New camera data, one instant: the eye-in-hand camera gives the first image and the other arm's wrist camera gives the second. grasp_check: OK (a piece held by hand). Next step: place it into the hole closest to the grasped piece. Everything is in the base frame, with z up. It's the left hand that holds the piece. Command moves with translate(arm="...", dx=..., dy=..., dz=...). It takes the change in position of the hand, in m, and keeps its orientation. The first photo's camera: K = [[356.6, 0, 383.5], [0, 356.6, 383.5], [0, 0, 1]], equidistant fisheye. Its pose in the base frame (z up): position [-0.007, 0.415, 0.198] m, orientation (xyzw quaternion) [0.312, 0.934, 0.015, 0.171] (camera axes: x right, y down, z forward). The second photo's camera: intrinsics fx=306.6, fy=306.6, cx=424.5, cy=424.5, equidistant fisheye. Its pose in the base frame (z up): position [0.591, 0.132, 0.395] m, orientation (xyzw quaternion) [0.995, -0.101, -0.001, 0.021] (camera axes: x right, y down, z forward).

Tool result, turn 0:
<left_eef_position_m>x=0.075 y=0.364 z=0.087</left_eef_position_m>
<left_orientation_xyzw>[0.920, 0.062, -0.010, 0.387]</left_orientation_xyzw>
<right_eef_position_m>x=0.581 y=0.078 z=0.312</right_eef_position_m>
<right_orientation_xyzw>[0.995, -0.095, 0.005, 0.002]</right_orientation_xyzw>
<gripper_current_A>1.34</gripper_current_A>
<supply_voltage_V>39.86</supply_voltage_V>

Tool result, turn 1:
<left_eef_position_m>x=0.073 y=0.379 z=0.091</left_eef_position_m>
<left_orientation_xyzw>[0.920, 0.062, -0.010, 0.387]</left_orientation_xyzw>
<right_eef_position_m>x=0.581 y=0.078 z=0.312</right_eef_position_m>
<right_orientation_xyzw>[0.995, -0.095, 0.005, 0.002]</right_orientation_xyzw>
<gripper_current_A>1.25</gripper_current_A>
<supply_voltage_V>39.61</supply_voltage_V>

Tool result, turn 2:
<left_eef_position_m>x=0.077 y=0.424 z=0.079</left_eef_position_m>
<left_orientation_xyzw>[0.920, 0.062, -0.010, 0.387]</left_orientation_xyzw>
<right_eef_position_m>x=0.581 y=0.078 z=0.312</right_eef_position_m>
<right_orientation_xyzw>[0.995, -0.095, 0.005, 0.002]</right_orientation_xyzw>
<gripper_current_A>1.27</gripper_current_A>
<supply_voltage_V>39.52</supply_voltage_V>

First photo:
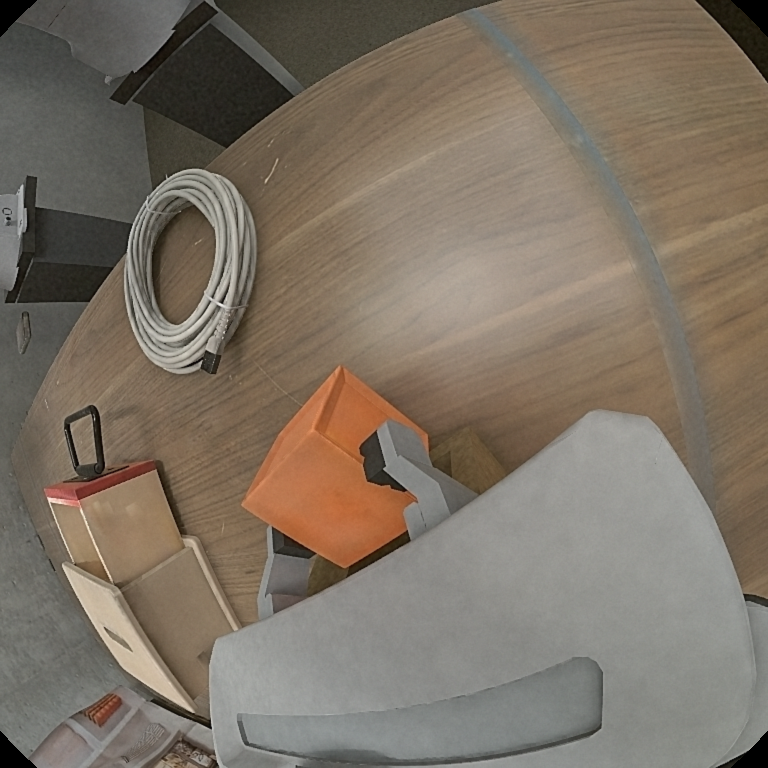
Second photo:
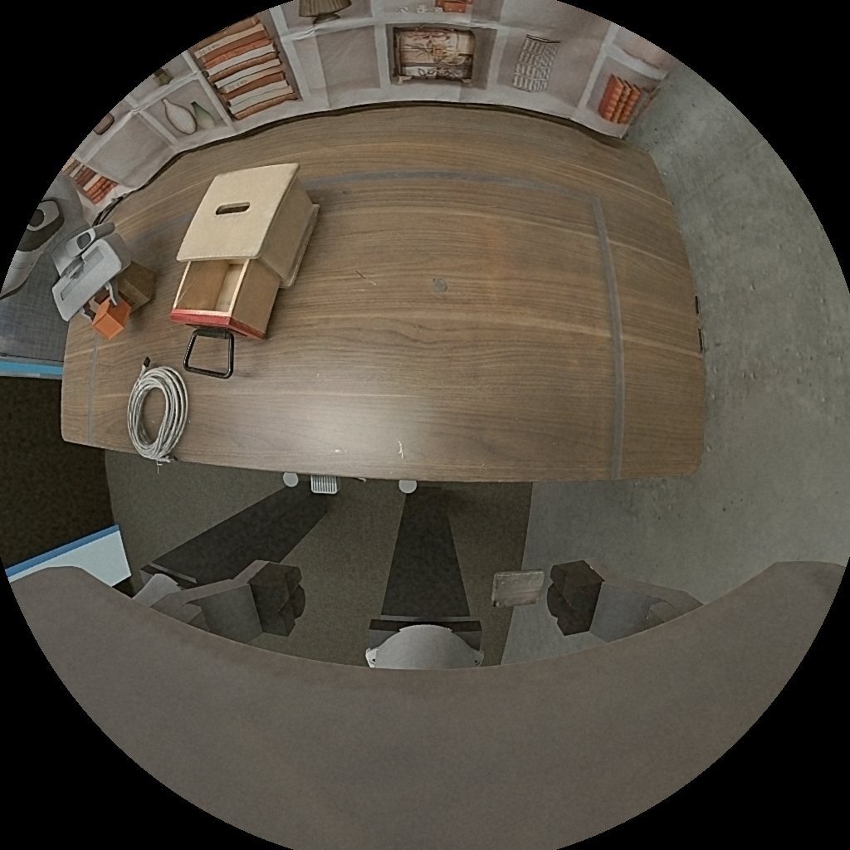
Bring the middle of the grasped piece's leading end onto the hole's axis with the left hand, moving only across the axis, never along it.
translate(arm="left", dx=0.001, dy=-0.001, dz=-0.002)

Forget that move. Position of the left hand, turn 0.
x=0.075 y=0.364 z=0.087

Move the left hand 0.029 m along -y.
translate(arm="left", dx=0.000, dy=-0.029, dz=0.000)
